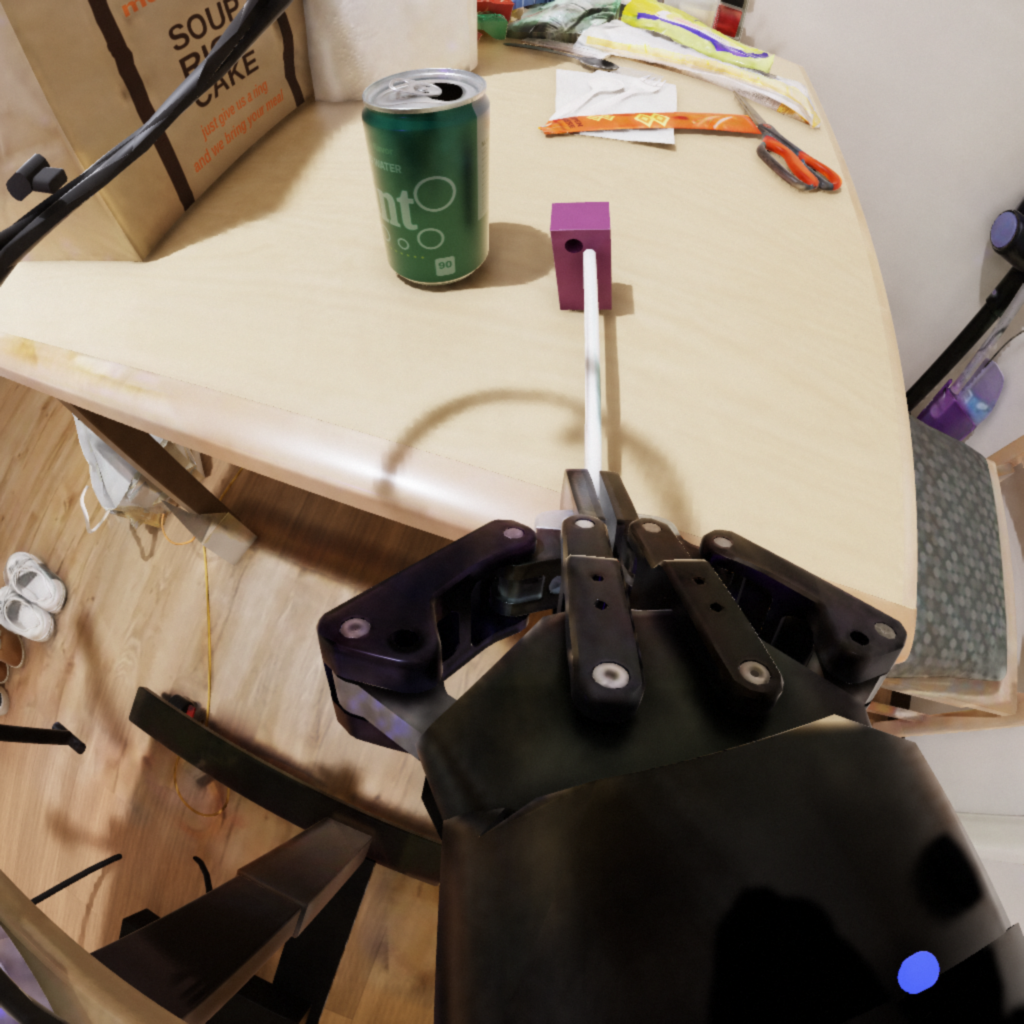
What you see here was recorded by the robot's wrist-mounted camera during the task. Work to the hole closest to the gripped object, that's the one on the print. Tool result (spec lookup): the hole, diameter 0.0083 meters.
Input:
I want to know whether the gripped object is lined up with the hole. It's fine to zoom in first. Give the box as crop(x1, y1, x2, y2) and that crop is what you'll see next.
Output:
crop(550, 200, 650, 300)
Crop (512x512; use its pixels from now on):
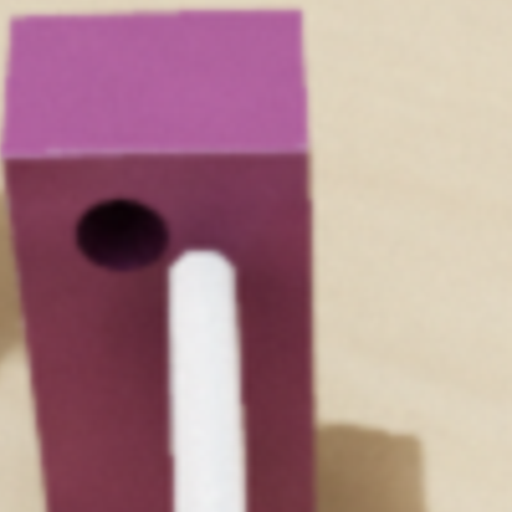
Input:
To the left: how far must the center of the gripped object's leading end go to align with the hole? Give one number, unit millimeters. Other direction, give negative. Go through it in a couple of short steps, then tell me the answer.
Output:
Leading end at (202, 276), hole at (121, 235)
Gap along the axis ≈ 1.6 mm
Pushed straight in, it lands at (201, 265)
Its miss has a component of 80.3 px to the right
Scale that way ≈ 11.29 px/mm
Offset = 80.3 / 11.29 = 7.1 mm
=> 7.1
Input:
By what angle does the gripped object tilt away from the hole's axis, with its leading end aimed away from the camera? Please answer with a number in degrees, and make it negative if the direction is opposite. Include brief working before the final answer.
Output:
If it were straight, the gripped object would be seen about 39° from end-on
It's seen about 39° from end-on
Its back end leans 39 - 39 = 0°
=> 0
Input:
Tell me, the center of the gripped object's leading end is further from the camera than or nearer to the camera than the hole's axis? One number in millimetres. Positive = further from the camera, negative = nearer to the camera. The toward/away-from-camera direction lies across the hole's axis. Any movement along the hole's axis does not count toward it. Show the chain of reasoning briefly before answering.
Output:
Leading end at (202, 276), hole at (121, 235)
Gap along the axis ≈ 1.6 mm
Pushed straight in, it lands at (201, 265)
Its miss has a component of 27.4 px further from the camera
Scale that way ≈ 8.49 px/mm
Offset = 27.4 / 8.49 = 3.2 mm
=> 3.2
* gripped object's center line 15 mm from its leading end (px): (206, 383)
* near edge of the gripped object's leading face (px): (202, 251)
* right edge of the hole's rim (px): (169, 237)
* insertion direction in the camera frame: [0.09, -0.92, 0.38]
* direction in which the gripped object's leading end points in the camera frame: [0.07, -0.92, 0.38]
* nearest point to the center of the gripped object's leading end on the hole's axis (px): (121, 246)
